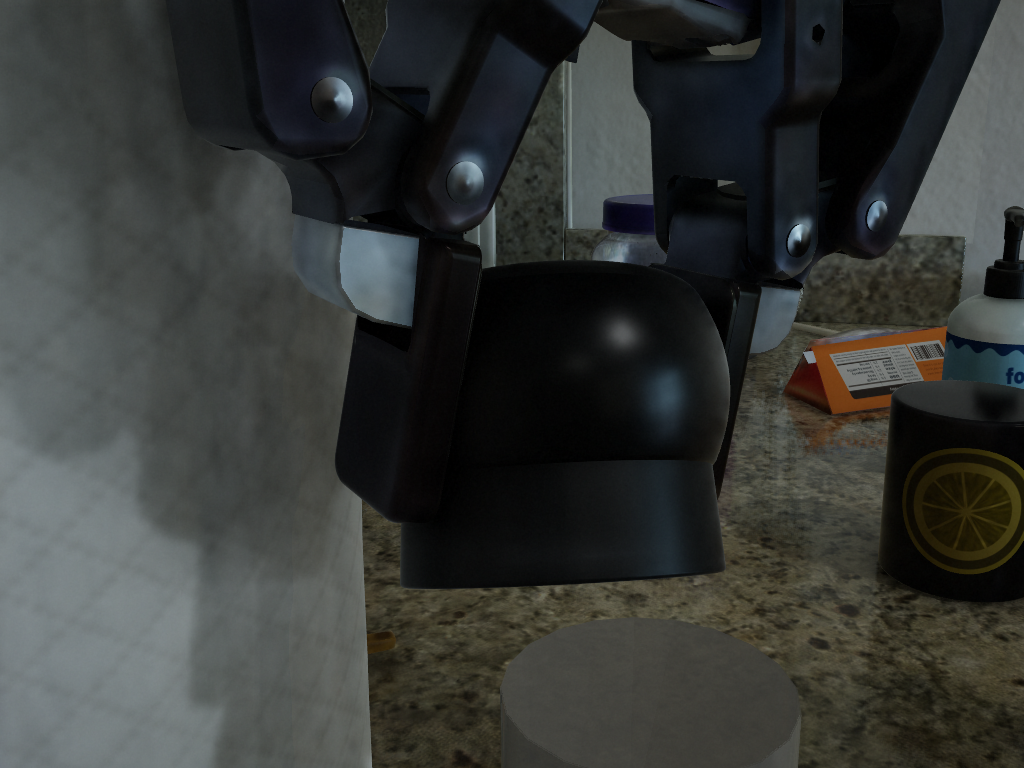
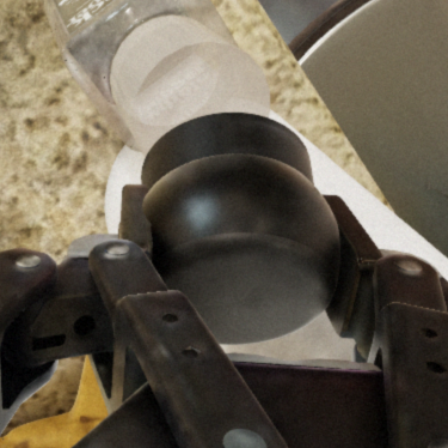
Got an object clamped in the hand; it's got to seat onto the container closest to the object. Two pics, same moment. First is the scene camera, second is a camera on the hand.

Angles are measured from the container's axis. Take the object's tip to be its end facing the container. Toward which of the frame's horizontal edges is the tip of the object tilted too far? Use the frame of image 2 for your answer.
Toward the top edge

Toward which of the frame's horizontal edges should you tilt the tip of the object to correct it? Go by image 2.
Toward the bottom edge

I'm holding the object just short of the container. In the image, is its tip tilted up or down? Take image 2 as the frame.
Up

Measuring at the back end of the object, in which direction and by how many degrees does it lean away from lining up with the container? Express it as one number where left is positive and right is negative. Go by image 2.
+12°

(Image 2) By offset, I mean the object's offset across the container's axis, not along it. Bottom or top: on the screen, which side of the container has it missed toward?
bottom

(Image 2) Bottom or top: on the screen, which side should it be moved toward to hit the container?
top

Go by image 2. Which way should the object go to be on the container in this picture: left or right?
left

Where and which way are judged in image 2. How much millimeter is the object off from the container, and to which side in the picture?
4 mm to the right

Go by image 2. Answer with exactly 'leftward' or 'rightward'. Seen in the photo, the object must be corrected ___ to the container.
leftward
